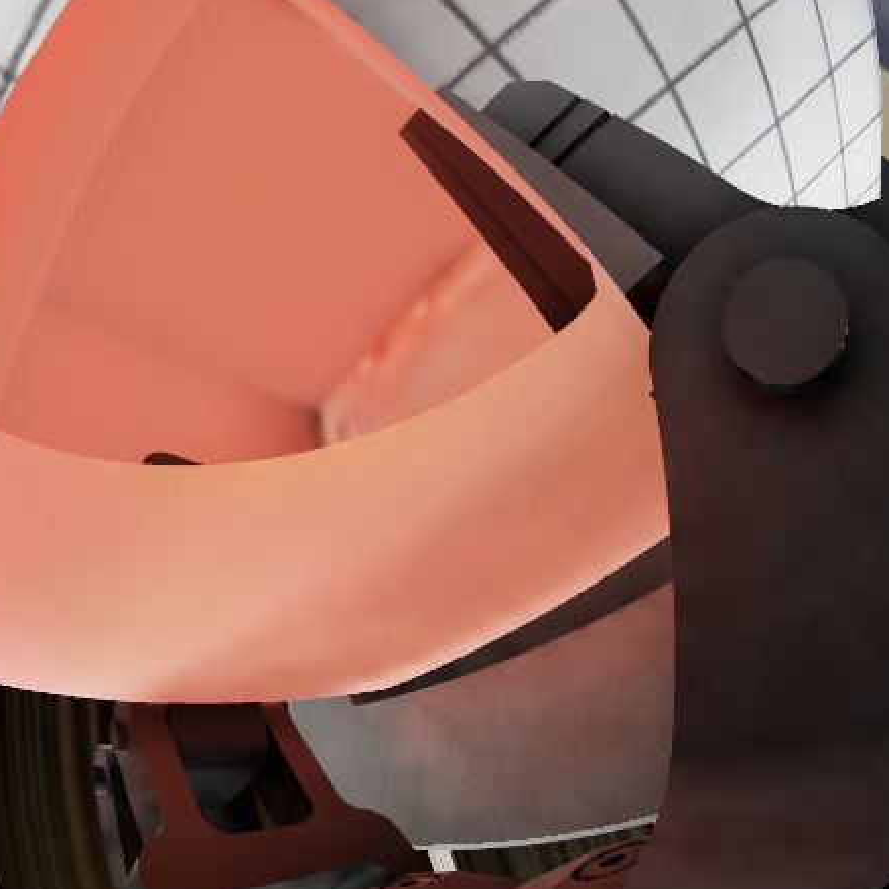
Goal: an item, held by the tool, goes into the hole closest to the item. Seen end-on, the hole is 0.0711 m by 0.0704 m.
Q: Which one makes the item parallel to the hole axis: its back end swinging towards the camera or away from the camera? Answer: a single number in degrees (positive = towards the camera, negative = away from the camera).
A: -2

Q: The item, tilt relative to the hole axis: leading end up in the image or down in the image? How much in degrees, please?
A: 1° up

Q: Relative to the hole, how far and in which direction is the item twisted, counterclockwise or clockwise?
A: It's twisted 4° counterclockwise.

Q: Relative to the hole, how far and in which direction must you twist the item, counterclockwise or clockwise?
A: Twist it 4° clockwise.

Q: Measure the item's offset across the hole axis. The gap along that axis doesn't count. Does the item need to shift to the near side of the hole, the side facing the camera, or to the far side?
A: far

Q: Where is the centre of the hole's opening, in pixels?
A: (434, 479)

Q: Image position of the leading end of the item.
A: (460, 436)

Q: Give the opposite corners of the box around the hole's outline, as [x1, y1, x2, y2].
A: [304, 239, 706, 707]

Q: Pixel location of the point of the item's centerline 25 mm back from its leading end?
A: (350, 395)

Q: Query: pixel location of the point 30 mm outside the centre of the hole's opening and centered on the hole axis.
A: (296, 437)

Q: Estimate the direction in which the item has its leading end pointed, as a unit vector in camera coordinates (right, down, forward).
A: [0.66, 0.37, 0.65]

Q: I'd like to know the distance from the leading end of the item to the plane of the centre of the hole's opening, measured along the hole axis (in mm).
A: 2.1

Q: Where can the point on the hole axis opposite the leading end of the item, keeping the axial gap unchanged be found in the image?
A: (427, 477)

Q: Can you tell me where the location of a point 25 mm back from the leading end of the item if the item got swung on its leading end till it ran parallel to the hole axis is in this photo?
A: (348, 391)

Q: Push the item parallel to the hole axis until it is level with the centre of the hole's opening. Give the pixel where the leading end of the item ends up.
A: (467, 438)

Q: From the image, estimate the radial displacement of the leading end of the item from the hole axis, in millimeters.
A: 9.9
